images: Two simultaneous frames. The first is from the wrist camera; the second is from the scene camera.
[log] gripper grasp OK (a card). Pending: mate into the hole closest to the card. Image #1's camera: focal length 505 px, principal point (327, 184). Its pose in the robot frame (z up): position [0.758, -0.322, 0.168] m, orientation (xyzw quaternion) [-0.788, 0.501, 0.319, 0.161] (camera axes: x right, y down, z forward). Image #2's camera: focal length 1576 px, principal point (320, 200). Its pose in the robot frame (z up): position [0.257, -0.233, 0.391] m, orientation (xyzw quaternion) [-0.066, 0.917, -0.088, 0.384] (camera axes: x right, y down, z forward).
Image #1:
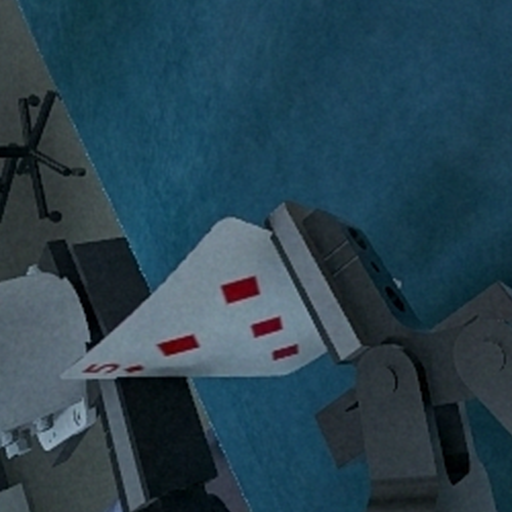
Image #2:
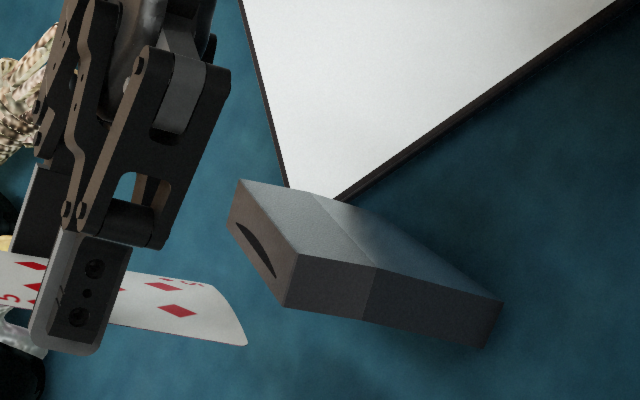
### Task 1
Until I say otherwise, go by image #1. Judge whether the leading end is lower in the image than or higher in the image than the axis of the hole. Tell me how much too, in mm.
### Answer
Higher, 8.6 mm
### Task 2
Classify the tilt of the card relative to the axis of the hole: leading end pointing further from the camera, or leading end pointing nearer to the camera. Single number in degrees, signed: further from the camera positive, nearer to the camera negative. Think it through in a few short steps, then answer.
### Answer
If it were straight, the card would be seen about 30° from end-on
It's seen about 30° from end-on
Its back end leans 30 - 30 = 0°
Answer: 0
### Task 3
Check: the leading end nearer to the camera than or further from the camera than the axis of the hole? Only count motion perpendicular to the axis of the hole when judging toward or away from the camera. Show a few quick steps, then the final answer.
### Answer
Image #1: leading end at (344, 334), hole at (412, 369)
Image #2: leading end at (230, 310), hole at (256, 244)
Let g be the gap along the axis, d the offset away from image #1's camera, and s the offset downward in image #1
s ≈ -8.6 mm
In image #1 it looks 22.9 mm out along the axis: 0.38 g + 0.92 d + 0.06 s = 22.9
In image #2 it looks 4.7 mm out along the axis: 0.95 g - 0.18 d - 0.26 s = 4.7
Solving: g = 6.9 mm, d = 22.6 mm
Answer: Further
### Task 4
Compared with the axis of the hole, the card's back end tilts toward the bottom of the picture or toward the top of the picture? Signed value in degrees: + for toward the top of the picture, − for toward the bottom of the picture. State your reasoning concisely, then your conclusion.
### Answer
Leading end at (344, 334)
50 mm back along its center line: (250, 320)
If it were straight, that would be at (251, 319)
The difference has a component of 1.4 px toward the bottom of the picture
At about 3.95 px/mm, that's 1.4 / 3.95 = 0.4 mm
Its back end leans asin(0.4 / 50) = 0° that way
Answer: 0
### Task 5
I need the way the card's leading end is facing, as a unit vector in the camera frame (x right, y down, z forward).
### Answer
[0.52, 0.31, 0.80]
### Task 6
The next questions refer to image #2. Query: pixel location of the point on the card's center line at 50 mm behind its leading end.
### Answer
(85, 287)
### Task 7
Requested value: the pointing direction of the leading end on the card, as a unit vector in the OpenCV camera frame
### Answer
[0.92, 0.18, 0.36]
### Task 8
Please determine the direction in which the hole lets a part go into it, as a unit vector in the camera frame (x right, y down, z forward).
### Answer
[0.92, 0.18, 0.35]
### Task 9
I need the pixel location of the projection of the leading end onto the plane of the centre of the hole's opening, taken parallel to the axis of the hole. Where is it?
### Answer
(249, 314)
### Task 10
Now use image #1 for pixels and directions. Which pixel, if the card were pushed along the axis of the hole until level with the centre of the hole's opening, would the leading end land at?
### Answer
(353, 335)
